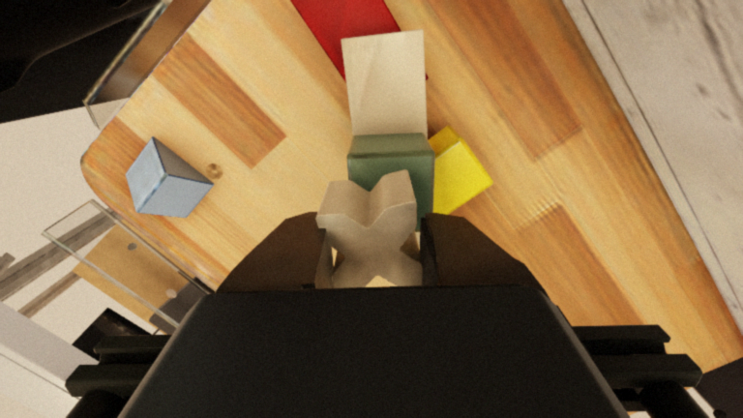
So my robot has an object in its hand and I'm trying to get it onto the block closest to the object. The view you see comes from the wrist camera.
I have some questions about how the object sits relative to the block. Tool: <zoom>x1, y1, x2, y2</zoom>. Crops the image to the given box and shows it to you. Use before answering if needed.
<zoom>250, 130, 450, 330</zoom>
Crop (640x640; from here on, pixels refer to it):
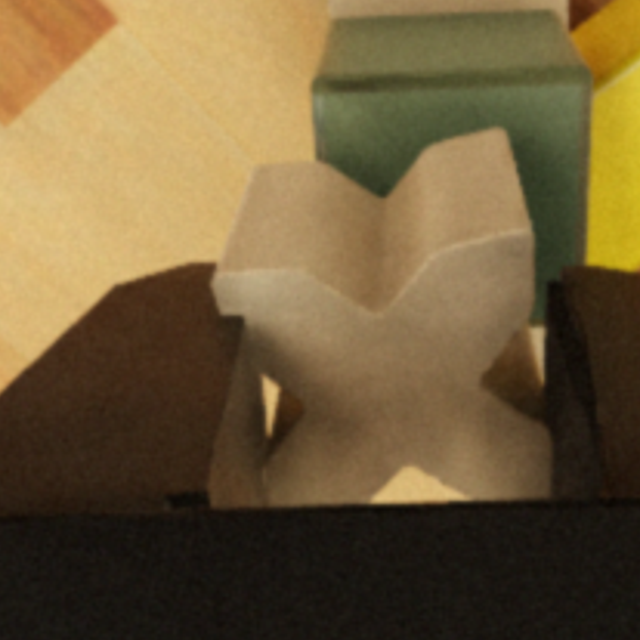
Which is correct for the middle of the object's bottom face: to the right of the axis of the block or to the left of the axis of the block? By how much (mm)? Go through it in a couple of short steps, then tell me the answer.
Leading end at (396, 262), block at (454, 211)
Gap along the axis ≈ 9.8 mm
Pushed straight on, it lands at (396, 223)
Its miss has a component of 58.6 px to the left
Scale that way ≈ 9.41 px/mm
Offset = 58.6 / 9.41 = 6.2 mm
Final answer: left, 6.2 mm
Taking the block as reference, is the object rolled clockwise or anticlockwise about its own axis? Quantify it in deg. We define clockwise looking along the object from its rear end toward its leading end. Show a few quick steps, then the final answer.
Across its leading end, its midline runs from (274, 279) to (520, 245)
Matched to the block, that would run from (272, 266) to (520, 258)
So it's rolled about 7° anticlockwise
Final answer: anticlockwise, 7°
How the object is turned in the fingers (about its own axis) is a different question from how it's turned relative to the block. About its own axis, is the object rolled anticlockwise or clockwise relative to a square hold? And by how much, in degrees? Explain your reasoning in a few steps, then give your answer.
Across its leading end, its midline runs from (274, 279) to (520, 245)
Square in the fingers, that would run from (272, 266) to (520, 259)
So it's rolled about 7° anticlockwise
Final answer: anticlockwise, 7°
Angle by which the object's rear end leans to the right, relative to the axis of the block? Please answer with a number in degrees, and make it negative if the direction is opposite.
0
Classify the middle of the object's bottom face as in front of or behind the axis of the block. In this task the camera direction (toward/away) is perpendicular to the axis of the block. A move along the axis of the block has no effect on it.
behind
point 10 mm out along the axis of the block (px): (459, 250)
